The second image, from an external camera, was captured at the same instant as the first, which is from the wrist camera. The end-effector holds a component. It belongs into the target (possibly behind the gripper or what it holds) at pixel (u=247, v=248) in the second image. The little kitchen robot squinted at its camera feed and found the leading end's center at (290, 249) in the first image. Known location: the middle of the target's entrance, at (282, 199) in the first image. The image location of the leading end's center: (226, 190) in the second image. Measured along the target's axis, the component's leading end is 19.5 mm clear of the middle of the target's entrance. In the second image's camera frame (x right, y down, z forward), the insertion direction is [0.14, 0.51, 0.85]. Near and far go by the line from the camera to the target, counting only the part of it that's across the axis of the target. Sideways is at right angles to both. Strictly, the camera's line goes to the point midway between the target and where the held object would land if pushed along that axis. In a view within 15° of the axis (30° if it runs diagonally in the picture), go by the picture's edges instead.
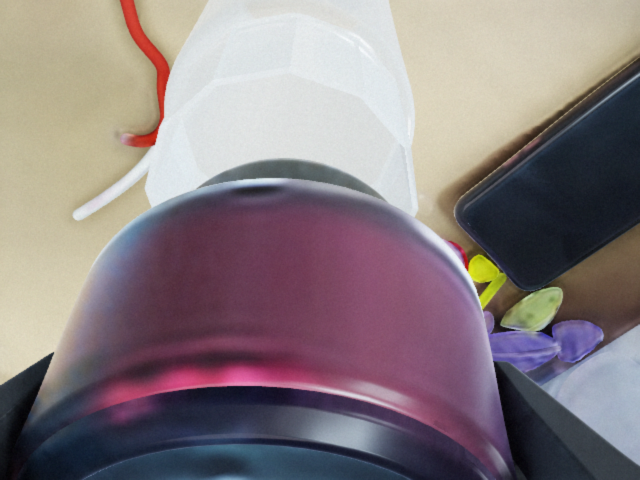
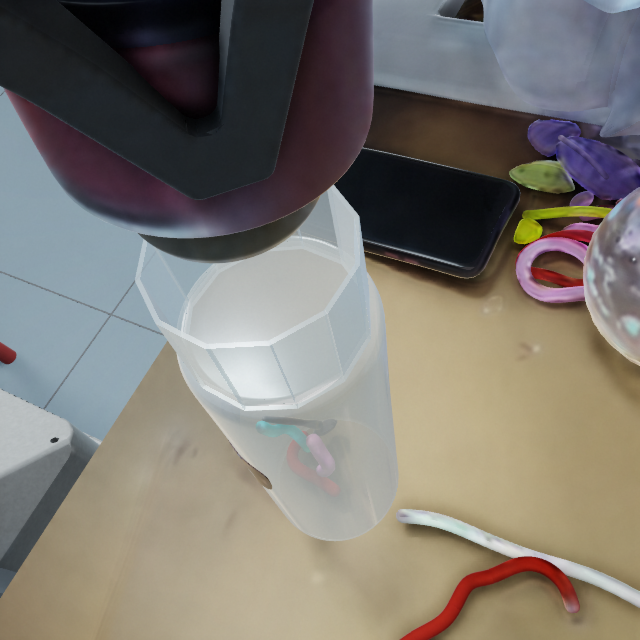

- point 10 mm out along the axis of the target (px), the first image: (279, 222)
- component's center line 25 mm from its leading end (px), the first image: (282, 340)
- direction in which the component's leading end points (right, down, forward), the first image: [0.02, -0.63, 0.78]
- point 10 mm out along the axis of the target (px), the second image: (238, 224)
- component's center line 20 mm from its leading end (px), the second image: (209, 124)
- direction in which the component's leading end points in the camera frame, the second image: [0.06, 0.53, 0.85]
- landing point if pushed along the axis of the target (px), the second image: (246, 240)
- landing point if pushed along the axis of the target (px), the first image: (294, 200)

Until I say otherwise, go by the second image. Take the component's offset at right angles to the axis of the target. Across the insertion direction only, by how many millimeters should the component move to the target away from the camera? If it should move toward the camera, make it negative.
-2.9 mm

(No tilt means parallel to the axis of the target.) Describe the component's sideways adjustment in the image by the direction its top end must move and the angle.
Left, 5°

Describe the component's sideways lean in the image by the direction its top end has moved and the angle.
Right, 5°
